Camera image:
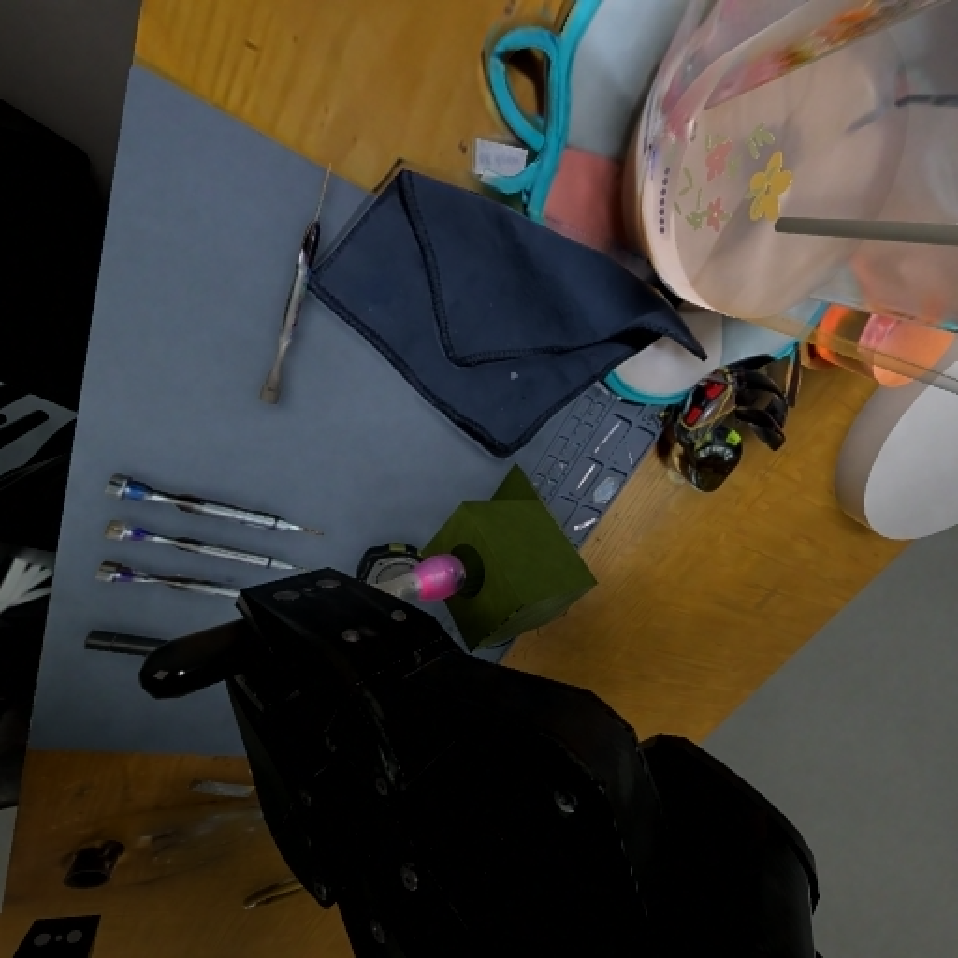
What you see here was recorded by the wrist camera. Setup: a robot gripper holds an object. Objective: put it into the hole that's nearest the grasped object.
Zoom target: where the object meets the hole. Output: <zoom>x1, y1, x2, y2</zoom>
<zoom>350, 460, 540, 650</zoom>
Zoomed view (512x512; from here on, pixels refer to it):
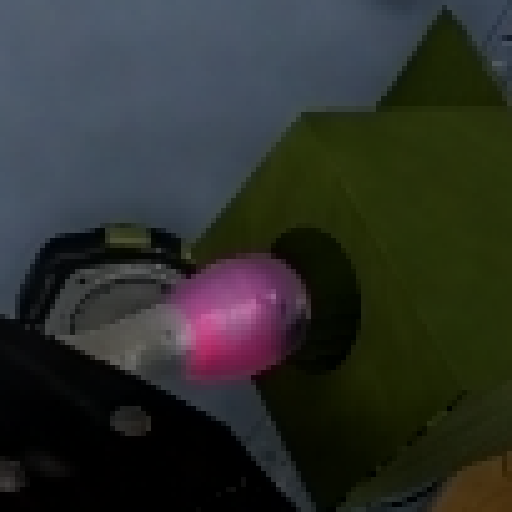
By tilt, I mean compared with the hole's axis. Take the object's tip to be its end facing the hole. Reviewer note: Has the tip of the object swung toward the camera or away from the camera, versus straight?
The tip has swung 7° away from the camera.
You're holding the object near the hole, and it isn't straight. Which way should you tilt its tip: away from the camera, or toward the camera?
toward
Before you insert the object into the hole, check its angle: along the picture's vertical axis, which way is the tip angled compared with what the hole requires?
Up
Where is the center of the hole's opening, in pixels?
(308, 299)
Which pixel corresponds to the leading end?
(290, 298)
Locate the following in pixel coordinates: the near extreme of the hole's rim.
(360, 290)
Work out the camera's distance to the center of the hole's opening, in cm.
18.2 cm
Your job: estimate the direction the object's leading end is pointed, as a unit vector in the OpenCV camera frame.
[0.58, -0.04, 0.81]
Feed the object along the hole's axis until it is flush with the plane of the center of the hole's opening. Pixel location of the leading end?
(305, 296)
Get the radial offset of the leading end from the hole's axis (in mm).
1
